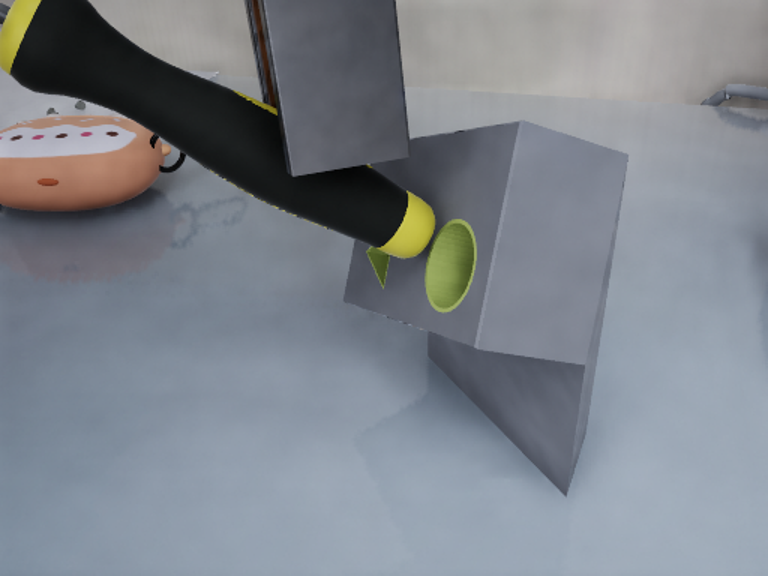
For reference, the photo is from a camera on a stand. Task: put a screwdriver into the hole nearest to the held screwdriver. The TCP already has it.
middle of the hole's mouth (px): (449, 265)

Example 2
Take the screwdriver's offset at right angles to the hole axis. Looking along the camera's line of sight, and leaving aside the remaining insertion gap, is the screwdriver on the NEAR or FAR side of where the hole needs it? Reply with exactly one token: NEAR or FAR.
FAR

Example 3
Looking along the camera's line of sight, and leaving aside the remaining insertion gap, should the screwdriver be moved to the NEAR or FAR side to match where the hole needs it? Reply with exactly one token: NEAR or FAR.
NEAR
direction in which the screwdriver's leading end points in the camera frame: [0.81, 0.38, 0.45]
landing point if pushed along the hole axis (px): (430, 237)
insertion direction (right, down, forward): [0.89, 0.16, 0.44]
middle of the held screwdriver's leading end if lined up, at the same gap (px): (442, 264)
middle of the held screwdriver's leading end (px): (423, 236)
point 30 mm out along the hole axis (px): (311, 237)
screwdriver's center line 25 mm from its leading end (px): (324, 184)
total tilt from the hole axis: 14°
